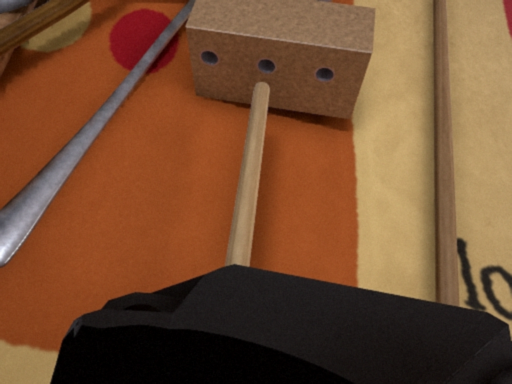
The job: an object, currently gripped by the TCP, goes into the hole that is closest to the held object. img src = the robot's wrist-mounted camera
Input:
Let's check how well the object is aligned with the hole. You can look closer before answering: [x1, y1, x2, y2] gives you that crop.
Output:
[190, 10, 350, 170]
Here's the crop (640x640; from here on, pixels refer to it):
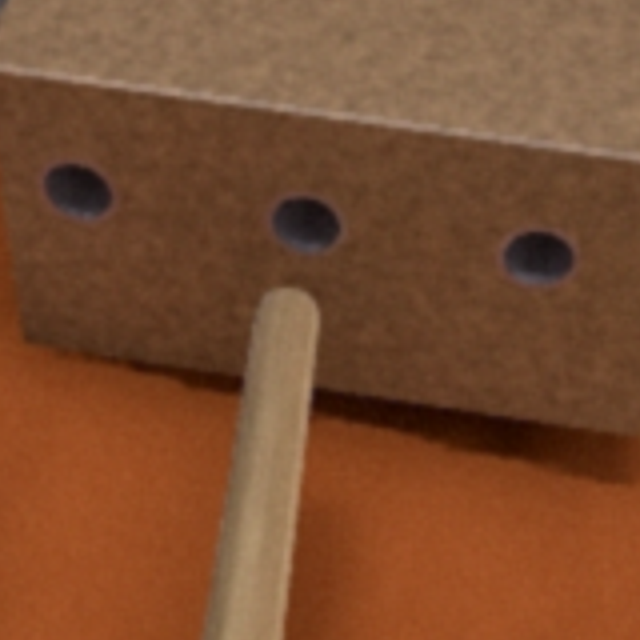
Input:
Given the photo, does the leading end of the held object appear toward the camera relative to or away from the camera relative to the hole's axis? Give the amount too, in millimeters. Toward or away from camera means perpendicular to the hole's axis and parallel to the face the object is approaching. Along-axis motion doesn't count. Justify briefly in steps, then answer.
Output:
Leading end at (289, 305), hole at (305, 224)
Gap along the axis ≈ 14.3 mm
Pushed straight in, it lands at (317, 185)
Its miss has a component of 41.2 px toward the camera
Scale that way ≈ 8.72 px/mm
Offset = 41.2 / 8.72 = 4.7 mm
Final answer: Toward, 4.7 mm
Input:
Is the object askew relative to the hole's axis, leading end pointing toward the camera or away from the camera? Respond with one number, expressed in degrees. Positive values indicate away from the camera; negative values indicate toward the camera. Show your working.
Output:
Leading end at (289, 305)
30 mm back along its center line: (248, 601)
If it were straight, that would be at (218, 603)
The difference has a component of 8.0 px toward the camera
At about 7.61 px/mm, that's 8.0 / 7.61 = 1.1 mm
Its back end leans asin(1.1 / 30) = 2° that way, so its leading end points away from the camera
Final answer: 2
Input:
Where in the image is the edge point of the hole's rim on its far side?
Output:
(300, 249)
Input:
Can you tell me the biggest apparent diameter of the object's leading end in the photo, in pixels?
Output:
64 px
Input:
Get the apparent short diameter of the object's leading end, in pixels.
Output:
47 px
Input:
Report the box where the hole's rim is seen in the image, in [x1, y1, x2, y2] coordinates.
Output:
[271, 197, 340, 251]
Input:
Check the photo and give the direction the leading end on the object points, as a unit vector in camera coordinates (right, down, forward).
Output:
[0.11, -0.85, 0.52]
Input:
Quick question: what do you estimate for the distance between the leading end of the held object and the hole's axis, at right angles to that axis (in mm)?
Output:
4.7 mm
